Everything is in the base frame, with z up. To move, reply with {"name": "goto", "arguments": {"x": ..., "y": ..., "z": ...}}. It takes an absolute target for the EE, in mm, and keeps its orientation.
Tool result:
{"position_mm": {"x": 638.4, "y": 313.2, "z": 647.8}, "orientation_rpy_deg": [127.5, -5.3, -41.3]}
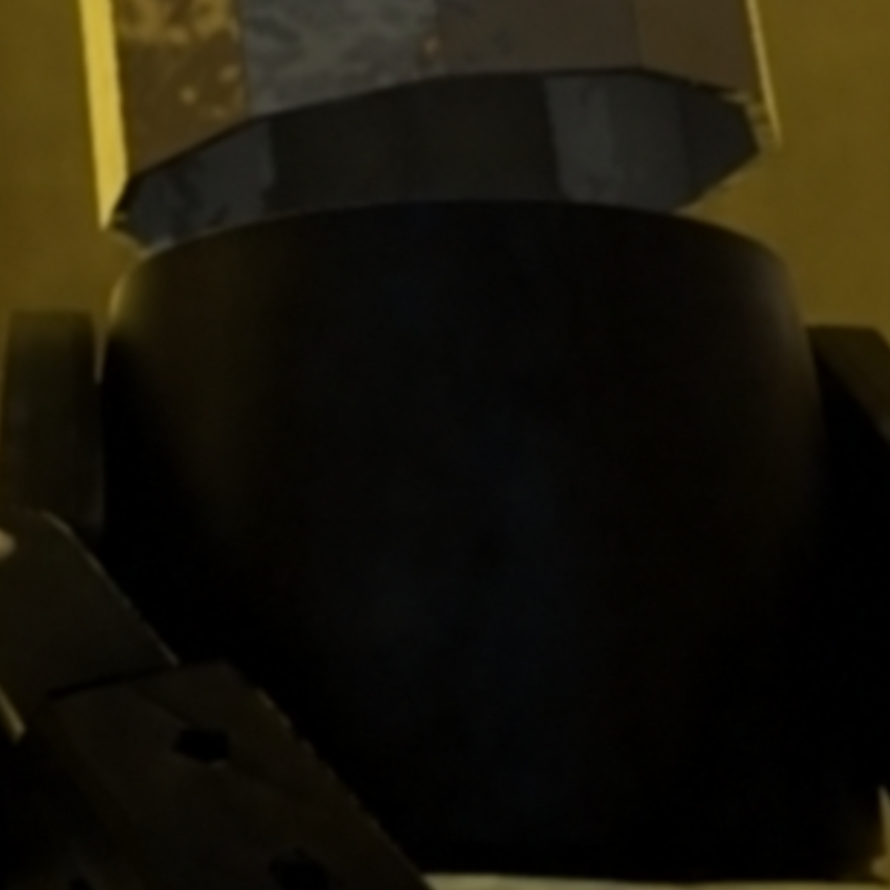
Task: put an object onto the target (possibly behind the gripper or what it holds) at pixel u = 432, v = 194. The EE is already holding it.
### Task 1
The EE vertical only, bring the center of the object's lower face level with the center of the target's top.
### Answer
{"name": "goto", "arguments": {"x": 638.4, "y": 313.2, "z": 642.0}}
